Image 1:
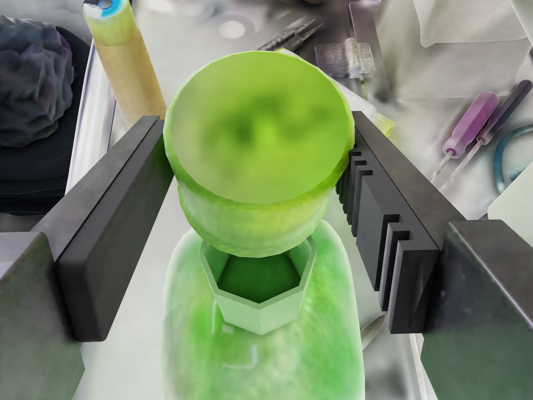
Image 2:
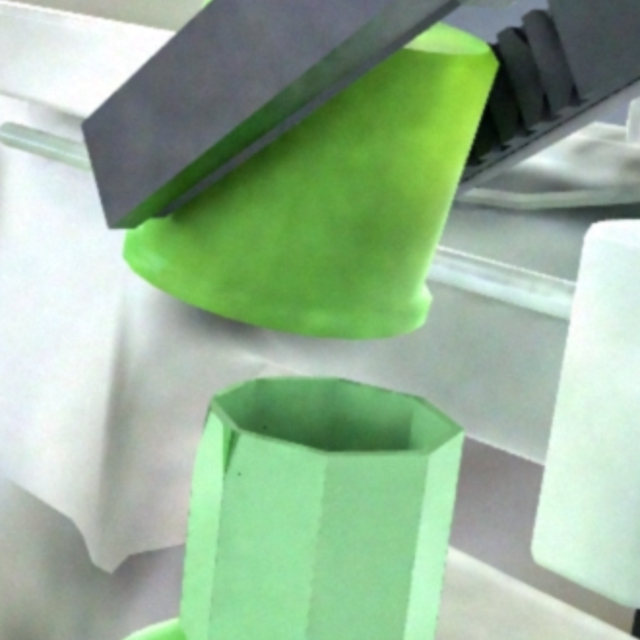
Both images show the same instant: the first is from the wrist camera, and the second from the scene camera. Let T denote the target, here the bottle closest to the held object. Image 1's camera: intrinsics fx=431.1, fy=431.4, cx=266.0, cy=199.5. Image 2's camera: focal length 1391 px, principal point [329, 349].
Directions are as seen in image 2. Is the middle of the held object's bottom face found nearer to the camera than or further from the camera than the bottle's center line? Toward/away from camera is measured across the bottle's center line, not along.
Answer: further
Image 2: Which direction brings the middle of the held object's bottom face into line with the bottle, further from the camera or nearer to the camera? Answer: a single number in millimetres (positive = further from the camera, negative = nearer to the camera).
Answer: -9
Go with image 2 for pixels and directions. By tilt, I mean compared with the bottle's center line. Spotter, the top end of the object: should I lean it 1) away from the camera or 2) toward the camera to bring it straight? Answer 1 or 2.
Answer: 1
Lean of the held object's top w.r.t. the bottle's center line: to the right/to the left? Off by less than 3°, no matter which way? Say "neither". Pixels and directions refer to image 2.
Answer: right
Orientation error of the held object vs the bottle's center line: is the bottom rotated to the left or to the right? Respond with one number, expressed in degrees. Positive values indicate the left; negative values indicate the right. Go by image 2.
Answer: 6
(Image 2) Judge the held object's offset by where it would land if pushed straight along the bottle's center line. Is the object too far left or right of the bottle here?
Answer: left
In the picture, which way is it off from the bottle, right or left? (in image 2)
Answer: left
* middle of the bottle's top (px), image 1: [257, 249]
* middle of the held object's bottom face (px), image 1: [254, 185]
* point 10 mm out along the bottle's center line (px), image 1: [257, 233]
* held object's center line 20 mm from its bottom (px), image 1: [251, 147]
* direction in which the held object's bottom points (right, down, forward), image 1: [0.00, 0.35, 0.94]
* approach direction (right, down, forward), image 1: [0.00, 0.48, 0.88]
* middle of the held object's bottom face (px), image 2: [274, 285]
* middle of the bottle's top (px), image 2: [332, 411]
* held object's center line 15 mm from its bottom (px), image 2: [301, 166]
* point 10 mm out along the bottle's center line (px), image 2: [343, 329]
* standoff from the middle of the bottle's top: 12 mm
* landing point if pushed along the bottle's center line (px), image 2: [263, 382]
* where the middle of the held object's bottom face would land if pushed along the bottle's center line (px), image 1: [255, 208]
